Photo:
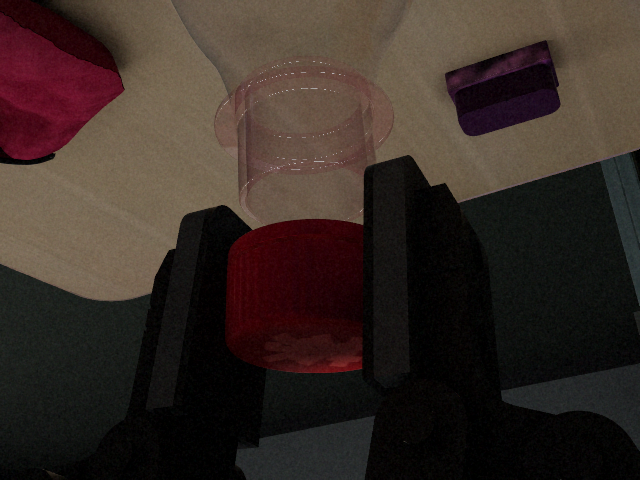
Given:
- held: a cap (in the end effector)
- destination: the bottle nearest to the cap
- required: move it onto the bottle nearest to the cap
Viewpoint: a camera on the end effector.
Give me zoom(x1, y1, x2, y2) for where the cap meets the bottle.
zoom(190, 180, 460, 450)
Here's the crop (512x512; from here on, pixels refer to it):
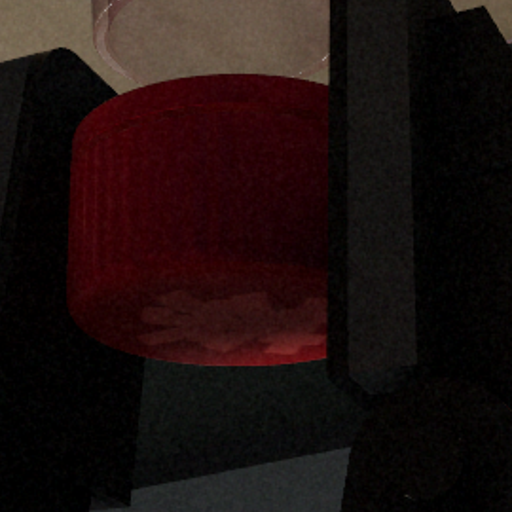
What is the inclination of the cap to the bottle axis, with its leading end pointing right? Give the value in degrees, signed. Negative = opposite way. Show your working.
Leading end at (237, 148)
10 mm back along its center line: (237, 253)
If it were straight, that would be at (245, 253)
The difference has a component of 7.8 px left
At about 11.61 px/mm, that's 7.8 / 11.61 = 0.7 mm
Its rear end leans asin(0.7 / 10) = 4° that way, so its leading end points right
Final answer: 4
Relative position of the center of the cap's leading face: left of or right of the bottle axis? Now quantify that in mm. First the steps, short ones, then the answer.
Leading end at (237, 148), bottle at (227, 36)
Gap along the axis ≈ 11.4 mm
Pushed straight on, it lands at (229, 37)
Its miss has a component of 2.3 px right
Scale that way ≈ 10.79 px/mm
Offset = 2.3 / 10.79 = 0.2 mm
Final answer: right, 0.2 mm
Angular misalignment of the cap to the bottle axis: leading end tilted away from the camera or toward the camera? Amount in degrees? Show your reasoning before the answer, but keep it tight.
Leading end at (237, 148)
10 mm back along its center line: (237, 253)
If it were straight, that would be at (245, 253)
The difference has a component of 0.1 px toward the camera
At about 4.04 px/mm, that's 0.1 / 4.04 = 0.0 mm
Its rear end leans asin(0.0 / 10) = 0° that way
Final answer: 0°
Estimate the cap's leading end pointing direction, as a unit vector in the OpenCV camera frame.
[0.00, -0.90, 0.44]
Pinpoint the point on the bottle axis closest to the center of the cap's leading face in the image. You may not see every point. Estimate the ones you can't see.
(235, 147)
